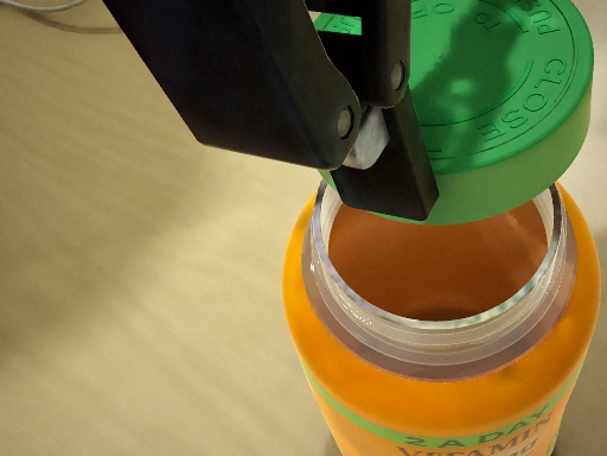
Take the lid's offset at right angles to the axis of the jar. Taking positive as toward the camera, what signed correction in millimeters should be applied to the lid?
+22 mm
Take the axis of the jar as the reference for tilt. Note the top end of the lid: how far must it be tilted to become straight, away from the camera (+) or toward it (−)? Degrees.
-9°
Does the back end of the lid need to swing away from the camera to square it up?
No
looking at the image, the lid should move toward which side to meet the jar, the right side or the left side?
the left side
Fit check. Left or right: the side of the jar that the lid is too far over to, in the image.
Right
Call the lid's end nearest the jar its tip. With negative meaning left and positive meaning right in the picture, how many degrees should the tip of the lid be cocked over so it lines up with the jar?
-4°
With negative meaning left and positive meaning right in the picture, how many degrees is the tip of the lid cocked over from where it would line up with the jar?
4°
